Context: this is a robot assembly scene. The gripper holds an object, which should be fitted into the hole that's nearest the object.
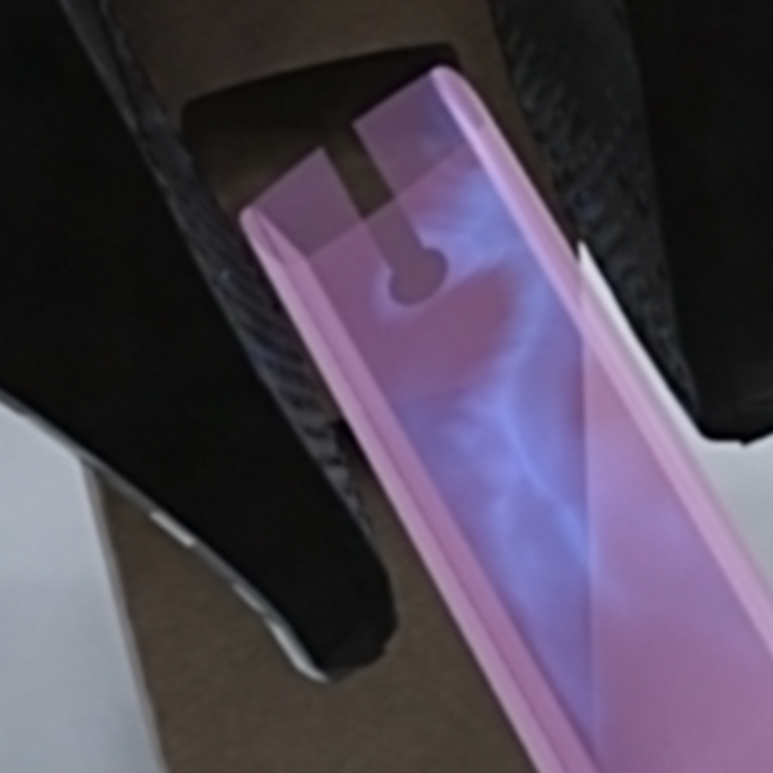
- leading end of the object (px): (365,167)
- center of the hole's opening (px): (327,119)
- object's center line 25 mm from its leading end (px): (489,383)
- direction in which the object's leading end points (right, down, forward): [-0.44, -0.53, 0.72]
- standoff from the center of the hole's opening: 0.0050 m
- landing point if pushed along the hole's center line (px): (345,132)
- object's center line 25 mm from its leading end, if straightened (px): (485,377)
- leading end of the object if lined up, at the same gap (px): (347,155)
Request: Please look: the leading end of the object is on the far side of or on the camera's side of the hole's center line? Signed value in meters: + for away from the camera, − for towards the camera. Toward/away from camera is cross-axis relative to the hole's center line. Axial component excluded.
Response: 0.0018
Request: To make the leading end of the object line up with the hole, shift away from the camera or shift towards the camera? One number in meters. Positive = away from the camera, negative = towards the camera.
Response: -0.0018
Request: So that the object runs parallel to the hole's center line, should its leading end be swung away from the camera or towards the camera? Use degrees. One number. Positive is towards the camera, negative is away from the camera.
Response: -1
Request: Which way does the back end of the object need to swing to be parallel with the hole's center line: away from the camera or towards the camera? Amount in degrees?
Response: 1° towards
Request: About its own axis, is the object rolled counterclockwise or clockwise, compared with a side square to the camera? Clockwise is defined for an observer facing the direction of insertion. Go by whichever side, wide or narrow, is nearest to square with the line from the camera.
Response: counterclockwise
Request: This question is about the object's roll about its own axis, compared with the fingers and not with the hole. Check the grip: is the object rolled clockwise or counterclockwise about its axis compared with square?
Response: counterclockwise
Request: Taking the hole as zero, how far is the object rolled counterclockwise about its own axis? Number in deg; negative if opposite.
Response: 28
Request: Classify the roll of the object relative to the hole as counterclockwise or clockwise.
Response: counterclockwise
